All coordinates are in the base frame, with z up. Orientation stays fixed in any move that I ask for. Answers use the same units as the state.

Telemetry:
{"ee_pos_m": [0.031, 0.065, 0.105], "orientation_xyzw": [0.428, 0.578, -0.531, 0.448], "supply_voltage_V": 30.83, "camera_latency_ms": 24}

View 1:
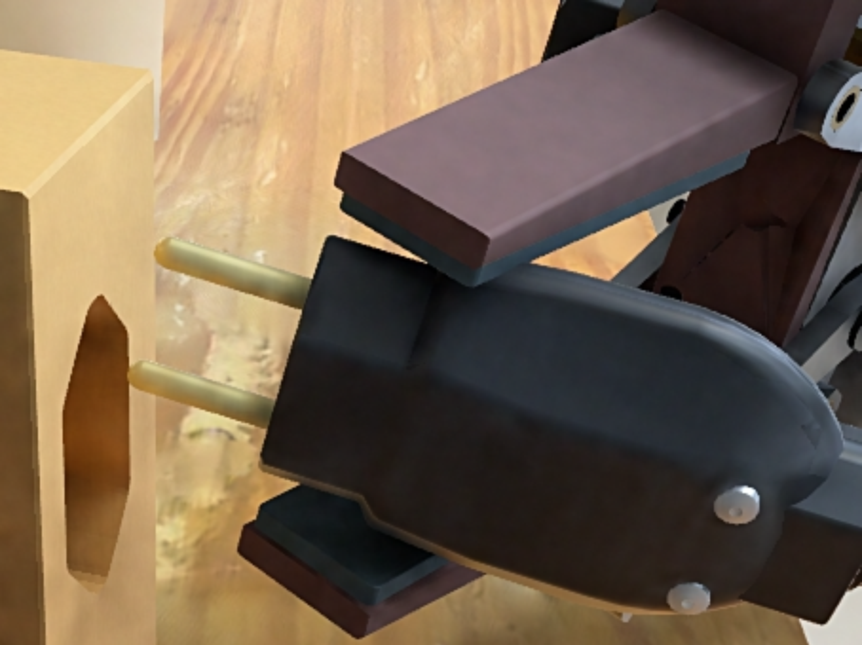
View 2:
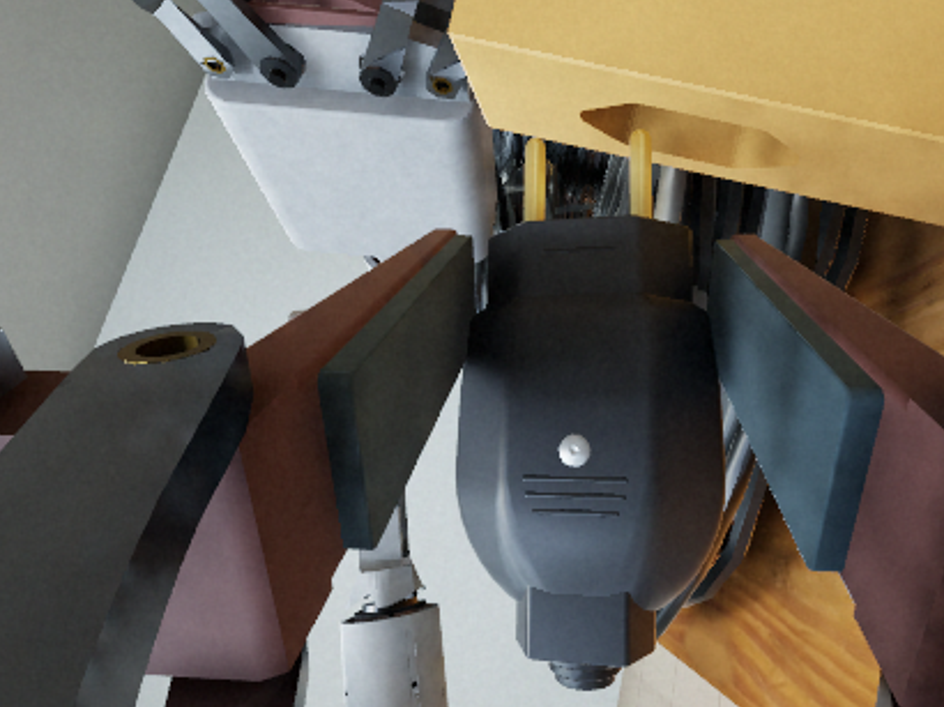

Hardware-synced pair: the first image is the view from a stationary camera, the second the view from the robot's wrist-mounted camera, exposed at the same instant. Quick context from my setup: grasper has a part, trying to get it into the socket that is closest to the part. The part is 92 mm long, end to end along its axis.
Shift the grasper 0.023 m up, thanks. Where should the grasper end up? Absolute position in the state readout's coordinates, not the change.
[0.031, 0.065, 0.128]
